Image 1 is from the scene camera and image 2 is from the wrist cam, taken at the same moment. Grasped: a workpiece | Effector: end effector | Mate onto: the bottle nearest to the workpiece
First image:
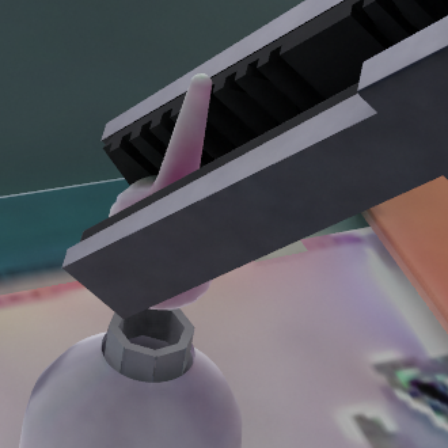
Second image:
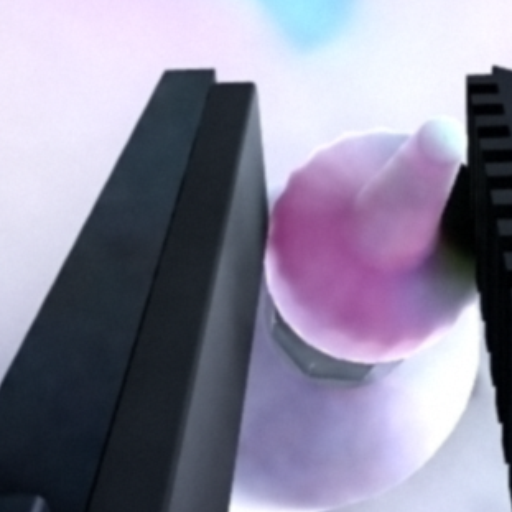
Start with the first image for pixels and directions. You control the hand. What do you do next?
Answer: Tilt the workpiece's top 3° left, pivoting on its lower end. Shift the workpiece 0.8 mm right and 0.8 mm toward the camera. Then push it straight on.
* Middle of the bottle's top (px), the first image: (151, 327)
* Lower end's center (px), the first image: (155, 271)
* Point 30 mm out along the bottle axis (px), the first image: (177, 167)
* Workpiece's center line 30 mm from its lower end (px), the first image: (193, 109)
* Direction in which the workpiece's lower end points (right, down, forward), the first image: [-0.09, 0.70, 0.71]
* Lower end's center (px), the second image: (367, 261)
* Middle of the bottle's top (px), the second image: (345, 299)
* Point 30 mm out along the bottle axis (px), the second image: (393, 197)
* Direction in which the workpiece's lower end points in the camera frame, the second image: [-0.16, 0.13, 0.98]
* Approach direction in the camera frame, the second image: [-0.18, 0.19, 0.97]
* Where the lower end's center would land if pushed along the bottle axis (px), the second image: (353, 290)
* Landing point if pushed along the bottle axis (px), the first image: (146, 322)
